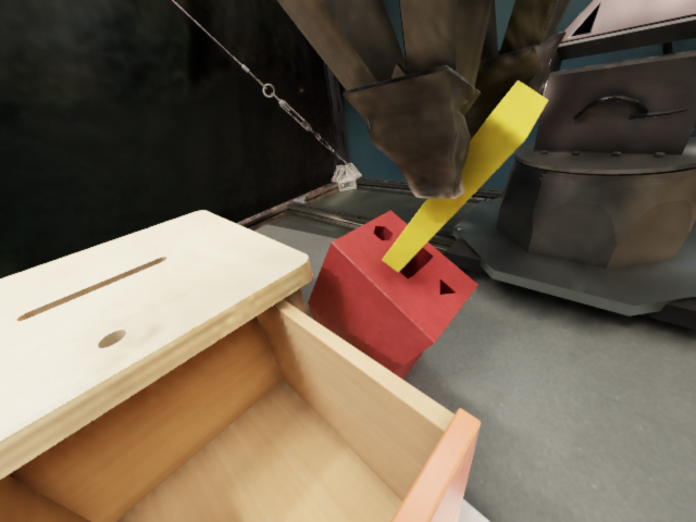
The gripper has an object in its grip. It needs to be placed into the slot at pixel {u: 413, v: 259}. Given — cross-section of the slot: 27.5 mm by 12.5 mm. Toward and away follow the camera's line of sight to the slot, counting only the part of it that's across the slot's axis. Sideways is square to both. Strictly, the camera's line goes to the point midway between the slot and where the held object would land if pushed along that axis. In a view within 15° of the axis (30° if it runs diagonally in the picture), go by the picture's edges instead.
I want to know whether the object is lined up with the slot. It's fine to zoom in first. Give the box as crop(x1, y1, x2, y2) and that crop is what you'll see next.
crop(230, 0, 600, 370)
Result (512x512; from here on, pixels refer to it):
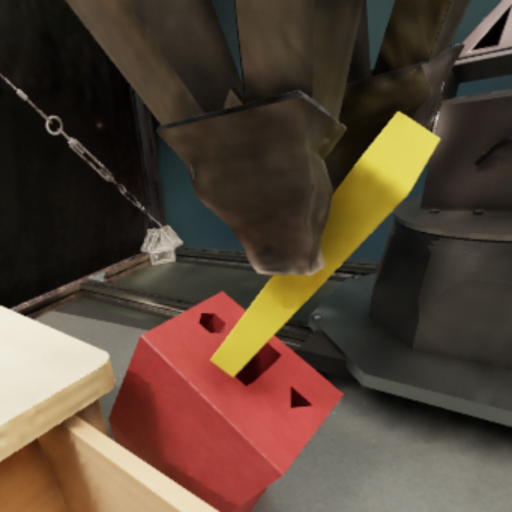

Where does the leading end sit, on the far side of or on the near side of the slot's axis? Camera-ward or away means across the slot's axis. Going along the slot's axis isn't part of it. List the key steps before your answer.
Leading end at (237, 346), slot at (253, 359)
Gap along the axis ≈ 9.1 mm
Pushed straight in, it lands at (226, 362)
Its miss has a component of 18.0 px to the near side
Scale that way ≈ 1.75 px/mm
Offset = 18.0 / 1.75 = 10.3 mm
Answer: near side

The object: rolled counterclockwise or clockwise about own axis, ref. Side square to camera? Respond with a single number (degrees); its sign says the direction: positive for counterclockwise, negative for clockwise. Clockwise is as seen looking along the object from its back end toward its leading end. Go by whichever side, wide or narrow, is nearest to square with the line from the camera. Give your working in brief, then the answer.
Across its leading end, its midline runs from (226, 338) to (248, 355)
Square to the camera, that would run from (227, 338) to (248, 355)
So it's rolled about 2° counterclockwise
Answer: +2

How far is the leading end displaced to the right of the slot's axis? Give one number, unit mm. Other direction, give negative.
-7.4

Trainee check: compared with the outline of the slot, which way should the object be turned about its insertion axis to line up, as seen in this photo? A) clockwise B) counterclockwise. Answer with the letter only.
A

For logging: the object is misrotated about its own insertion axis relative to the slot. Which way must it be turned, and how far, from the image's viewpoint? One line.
clockwise 11 degrees

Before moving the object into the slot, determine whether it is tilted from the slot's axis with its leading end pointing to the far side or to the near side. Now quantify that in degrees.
far side, 13°

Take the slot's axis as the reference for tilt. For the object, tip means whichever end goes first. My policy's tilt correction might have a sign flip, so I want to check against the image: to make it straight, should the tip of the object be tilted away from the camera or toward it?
The tip should be tilted toward the camera.

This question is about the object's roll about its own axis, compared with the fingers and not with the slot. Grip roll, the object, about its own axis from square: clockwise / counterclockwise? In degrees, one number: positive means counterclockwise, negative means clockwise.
+11
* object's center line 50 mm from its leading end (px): (321, 245)
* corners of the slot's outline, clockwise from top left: (221, 364), (259, 335), (282, 355), (247, 387)
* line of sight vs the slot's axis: 50°
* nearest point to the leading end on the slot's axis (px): (265, 344)
